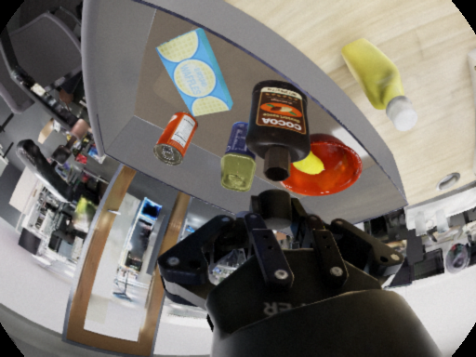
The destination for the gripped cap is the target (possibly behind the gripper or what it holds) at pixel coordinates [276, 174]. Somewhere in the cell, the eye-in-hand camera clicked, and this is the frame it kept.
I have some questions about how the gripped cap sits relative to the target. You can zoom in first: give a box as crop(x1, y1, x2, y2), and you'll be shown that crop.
crop(220, 150, 320, 250)
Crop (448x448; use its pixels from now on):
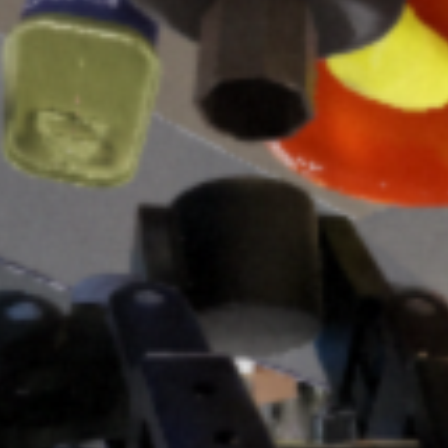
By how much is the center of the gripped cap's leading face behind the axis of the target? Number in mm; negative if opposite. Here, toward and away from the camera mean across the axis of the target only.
9
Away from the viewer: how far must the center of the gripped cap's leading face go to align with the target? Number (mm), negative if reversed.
-9
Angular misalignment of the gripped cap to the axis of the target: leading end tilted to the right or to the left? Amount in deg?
7 deg left
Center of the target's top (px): (254, 109)
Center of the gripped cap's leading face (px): (240, 213)
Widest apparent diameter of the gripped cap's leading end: 150 px
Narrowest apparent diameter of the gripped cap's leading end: 73 px
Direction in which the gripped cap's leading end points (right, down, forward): [0.06, -0.82, 0.57]
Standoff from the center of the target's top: 19 mm
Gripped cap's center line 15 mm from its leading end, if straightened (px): (233, 281)
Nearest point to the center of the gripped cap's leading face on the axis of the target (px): (247, 191)
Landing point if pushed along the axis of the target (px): (247, 134)
